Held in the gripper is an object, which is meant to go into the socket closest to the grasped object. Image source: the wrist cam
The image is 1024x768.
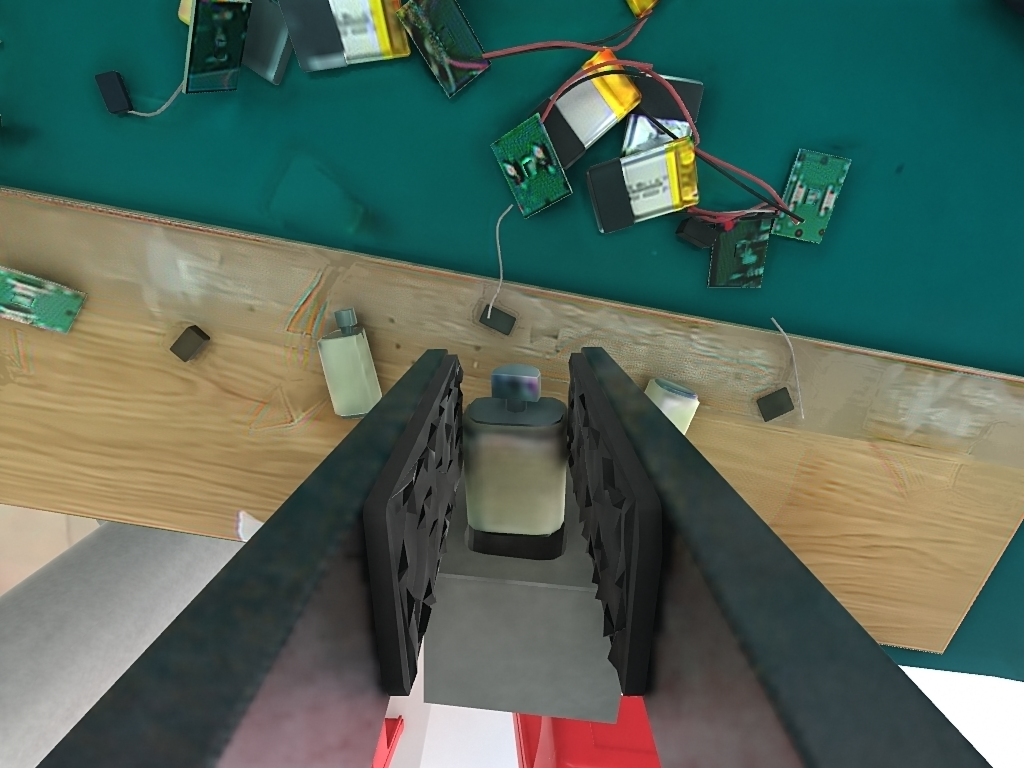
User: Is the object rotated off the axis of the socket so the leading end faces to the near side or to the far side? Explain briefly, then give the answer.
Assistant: If it were straight, the object would be seen about 56° from end-on
It's seen about 50° from end-on
Its tail end leans 56 - 50 = 6° to the near side, so its leading end points to the far side
So: far side
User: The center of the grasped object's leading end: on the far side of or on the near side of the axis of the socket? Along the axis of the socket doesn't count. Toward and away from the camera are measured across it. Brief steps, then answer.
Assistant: Leading end at (516, 519), socket at (516, 535)
Gap along the axis ≈ 2.5 mm
Pushed straight in, it lands at (515, 529)
Its miss has a component of 5.9 px to the far side
Scale that way ≈ 2.89 px/mm
Offset = 5.9 / 2.89 = 2.0 mm
So: far side
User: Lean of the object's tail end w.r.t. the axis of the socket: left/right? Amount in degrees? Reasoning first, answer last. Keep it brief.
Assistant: Leading end at (516, 519)
30 mm back along its center line: (515, 390)
If it were straight, that would be at (525, 385)
The difference has a component of 9.8 px left
At about 5.3 px/mm, that's 9.8 / 5.3 = 1.8 mm
Its tail end leans asin(1.8 / 30) = 3° that way, so its leading end points right
So: left, 3°
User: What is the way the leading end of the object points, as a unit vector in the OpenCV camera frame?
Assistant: [0.01, 0.92, 0.40]
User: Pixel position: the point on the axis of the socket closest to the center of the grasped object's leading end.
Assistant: (517, 525)
